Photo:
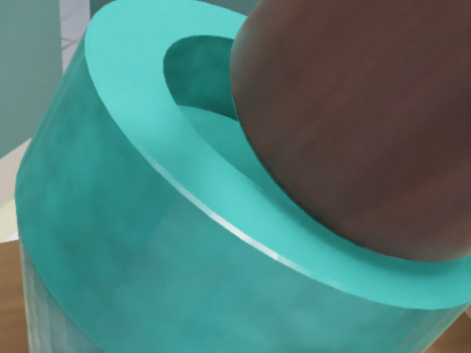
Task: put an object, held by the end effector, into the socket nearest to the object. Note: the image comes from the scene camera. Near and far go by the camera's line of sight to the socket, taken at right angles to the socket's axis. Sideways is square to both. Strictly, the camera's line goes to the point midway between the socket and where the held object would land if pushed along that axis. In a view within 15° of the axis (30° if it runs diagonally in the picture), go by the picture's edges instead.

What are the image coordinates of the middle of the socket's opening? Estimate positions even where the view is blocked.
(295, 124)
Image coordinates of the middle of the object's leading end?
(362, 126)
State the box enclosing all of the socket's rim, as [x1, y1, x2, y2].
[163, 35, 424, 234]
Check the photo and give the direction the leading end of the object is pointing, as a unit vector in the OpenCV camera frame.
[-0.39, 0.59, 0.71]
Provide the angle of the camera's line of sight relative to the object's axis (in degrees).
53 degrees
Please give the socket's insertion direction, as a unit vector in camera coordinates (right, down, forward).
[-0.44, 0.76, 0.48]
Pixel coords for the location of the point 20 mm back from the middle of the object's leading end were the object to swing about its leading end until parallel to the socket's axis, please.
(421, 47)
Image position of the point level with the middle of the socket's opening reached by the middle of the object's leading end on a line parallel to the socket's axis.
(334, 163)
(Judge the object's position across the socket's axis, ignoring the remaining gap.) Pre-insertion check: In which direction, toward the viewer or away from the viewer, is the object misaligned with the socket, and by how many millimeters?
Toward the viewer, 5.4 mm
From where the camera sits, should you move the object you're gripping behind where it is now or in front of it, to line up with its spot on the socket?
Behind
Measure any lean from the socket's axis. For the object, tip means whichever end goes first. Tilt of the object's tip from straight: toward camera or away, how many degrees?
Away, 16°
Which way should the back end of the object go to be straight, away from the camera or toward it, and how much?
Away from the camera, 16 degrees.
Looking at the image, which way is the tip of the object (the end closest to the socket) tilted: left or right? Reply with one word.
left
